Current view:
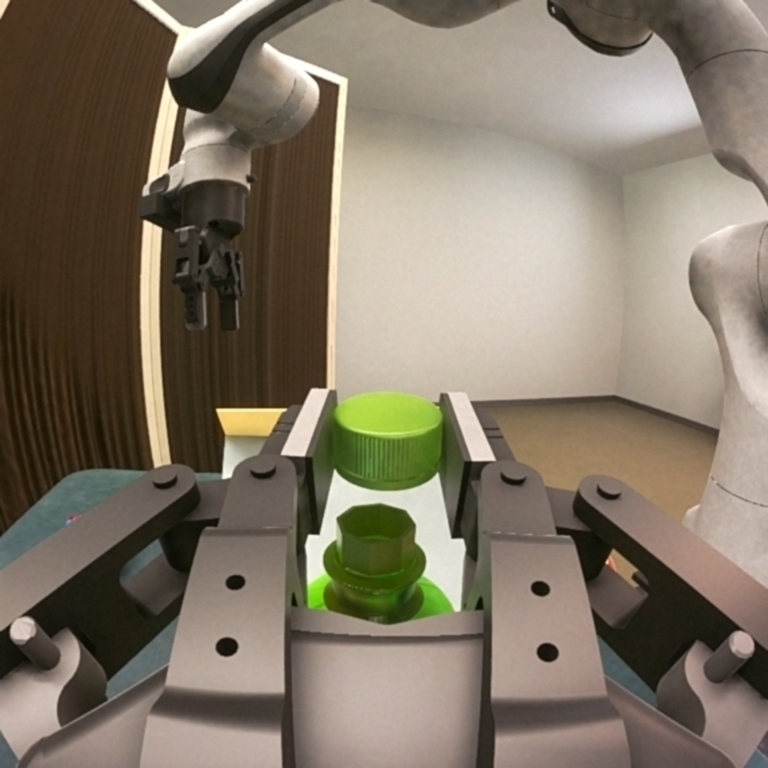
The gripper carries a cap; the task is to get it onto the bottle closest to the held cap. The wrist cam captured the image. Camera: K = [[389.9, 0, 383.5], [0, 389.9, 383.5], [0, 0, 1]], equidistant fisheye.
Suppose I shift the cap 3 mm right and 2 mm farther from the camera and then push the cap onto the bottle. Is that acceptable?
Not yet. That move goes the wrong way. Swing the cap's upper end 8° farther from the camera, pivoting on its leading end. Move the cap 3 mm left and 2 mm farther from the camera. Then slide it straight on.

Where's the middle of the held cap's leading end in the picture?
(386, 461)

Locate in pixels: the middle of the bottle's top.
(375, 521)

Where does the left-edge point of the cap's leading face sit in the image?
(333, 459)

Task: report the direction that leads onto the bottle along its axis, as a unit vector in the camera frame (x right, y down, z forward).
[-0.03, 0.98, 0.19]

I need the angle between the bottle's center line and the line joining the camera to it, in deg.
59

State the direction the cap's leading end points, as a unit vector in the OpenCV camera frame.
[-0.02, 0.94, 0.33]

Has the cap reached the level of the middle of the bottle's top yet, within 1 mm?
No

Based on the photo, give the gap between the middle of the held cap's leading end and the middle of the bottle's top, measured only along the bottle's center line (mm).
21

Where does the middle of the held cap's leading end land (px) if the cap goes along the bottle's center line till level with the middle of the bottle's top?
(384, 524)

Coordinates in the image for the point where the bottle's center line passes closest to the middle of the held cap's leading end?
(377, 458)
